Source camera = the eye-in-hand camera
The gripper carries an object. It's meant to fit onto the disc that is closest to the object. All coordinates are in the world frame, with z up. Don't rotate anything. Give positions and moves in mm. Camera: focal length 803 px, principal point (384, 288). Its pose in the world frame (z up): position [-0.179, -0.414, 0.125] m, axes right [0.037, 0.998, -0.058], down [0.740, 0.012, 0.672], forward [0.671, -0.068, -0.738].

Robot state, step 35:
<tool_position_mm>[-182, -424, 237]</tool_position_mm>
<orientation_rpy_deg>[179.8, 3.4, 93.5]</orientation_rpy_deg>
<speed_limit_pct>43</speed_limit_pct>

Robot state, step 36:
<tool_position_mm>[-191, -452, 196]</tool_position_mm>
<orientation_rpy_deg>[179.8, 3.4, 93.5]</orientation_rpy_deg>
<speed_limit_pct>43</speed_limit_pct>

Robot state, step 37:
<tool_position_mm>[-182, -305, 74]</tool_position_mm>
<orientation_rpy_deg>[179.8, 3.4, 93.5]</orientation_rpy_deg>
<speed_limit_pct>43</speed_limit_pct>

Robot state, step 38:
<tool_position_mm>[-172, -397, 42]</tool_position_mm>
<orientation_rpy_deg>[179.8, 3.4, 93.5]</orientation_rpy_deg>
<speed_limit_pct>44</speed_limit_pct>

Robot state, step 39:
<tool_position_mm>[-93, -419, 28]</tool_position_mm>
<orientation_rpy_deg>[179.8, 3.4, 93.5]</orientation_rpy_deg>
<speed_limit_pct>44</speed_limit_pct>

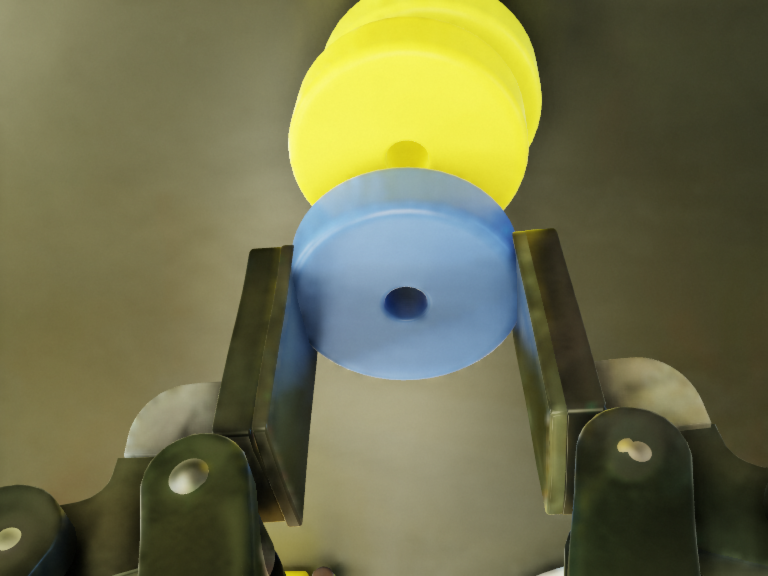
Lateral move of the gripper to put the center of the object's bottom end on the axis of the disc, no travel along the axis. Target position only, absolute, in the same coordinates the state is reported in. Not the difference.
[-110, -418, 28]
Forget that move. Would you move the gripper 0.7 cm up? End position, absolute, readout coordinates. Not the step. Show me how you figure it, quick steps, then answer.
Now at [-93, -419, 28]
Move by [0, 0, 7]
x: -93 + 0 = -93
y: -419 + 0 = -419
z: 28 + 7 = 35
Answer: [-93, -419, 35]
